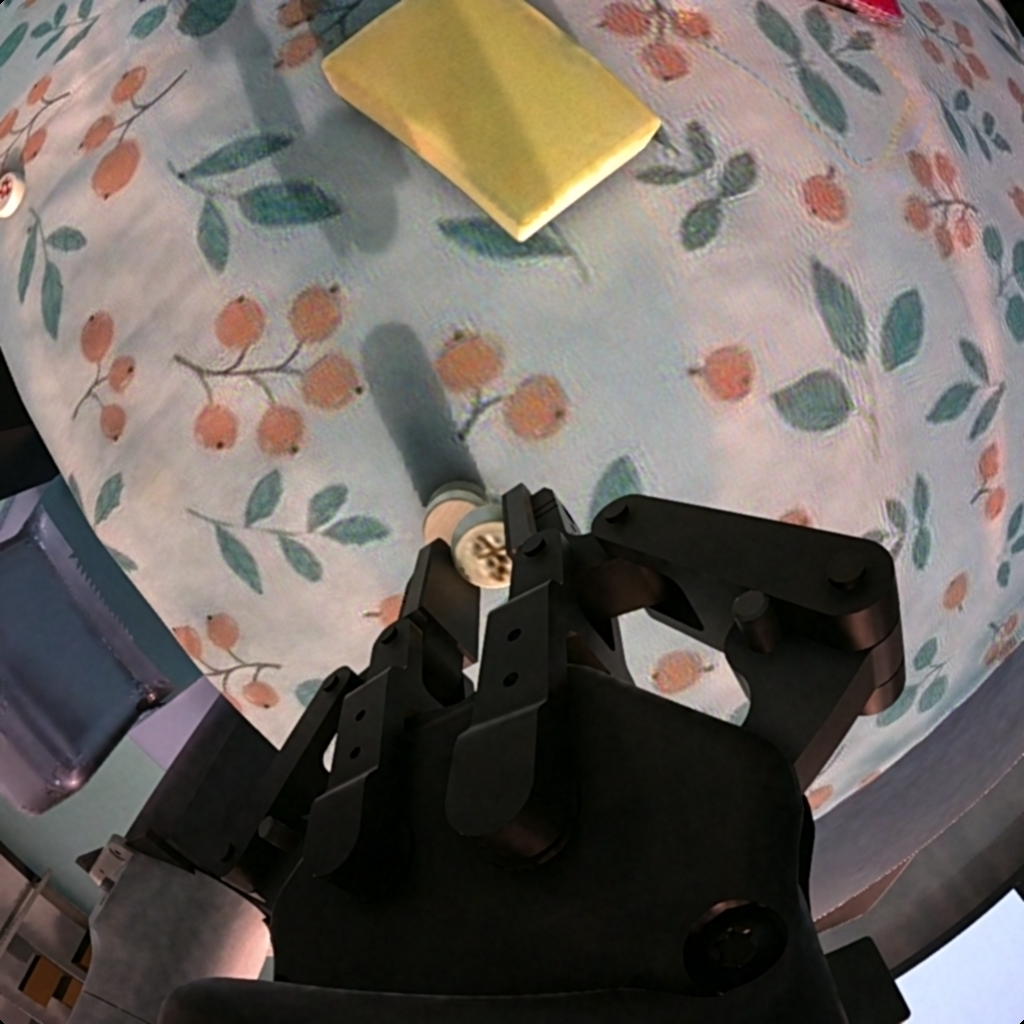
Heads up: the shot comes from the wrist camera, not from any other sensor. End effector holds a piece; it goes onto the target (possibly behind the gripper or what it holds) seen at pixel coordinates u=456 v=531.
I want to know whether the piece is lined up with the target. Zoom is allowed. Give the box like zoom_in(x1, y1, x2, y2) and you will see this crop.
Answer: zoom_in(350, 410, 600, 660)
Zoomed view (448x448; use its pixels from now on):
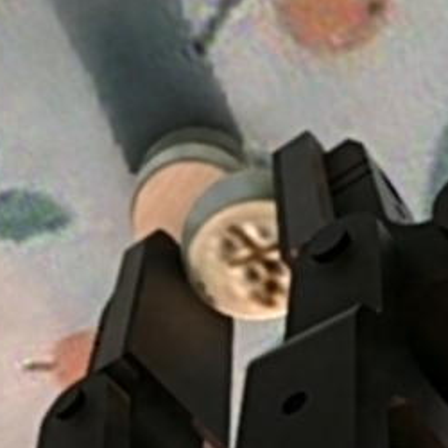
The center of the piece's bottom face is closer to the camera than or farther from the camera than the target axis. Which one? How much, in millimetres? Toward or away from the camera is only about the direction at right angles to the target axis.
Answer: 4 mm closer
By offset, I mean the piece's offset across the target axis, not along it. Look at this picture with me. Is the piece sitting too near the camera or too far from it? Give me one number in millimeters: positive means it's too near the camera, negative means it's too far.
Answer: +4 mm
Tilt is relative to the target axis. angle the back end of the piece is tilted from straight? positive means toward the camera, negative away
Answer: -10°
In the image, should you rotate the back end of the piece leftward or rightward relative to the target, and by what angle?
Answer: Leftward, 4°
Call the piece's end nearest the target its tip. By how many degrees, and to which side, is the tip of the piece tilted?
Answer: 4° to the left
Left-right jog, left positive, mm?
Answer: 11 mm
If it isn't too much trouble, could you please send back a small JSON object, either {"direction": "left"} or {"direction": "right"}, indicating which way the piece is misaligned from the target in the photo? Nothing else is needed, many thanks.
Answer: {"direction": "right"}
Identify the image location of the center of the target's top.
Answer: (191, 217)
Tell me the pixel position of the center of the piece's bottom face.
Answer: (254, 230)
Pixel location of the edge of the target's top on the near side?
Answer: (196, 156)
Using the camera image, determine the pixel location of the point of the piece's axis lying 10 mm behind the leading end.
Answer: (257, 261)
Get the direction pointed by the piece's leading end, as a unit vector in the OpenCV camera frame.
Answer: [-0.08, -0.46, 0.89]
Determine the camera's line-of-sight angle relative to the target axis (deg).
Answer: 19
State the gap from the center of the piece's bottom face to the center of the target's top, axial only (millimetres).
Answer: 16
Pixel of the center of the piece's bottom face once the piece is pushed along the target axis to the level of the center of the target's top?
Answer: (254, 201)
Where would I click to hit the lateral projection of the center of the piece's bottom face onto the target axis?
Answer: (185, 247)
